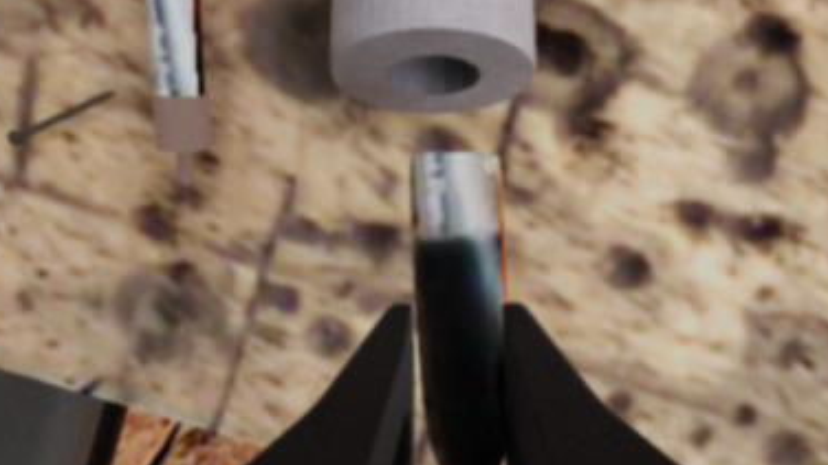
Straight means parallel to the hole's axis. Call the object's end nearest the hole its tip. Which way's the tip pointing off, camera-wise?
Toward the camera.

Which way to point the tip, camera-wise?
Away from the camera.

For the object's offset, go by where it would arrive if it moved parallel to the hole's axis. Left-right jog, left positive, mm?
3.3 mm

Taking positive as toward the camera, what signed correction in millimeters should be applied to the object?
-3.4 mm

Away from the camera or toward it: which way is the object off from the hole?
toward

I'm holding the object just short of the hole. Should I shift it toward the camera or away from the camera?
I should shift it away from the camera.
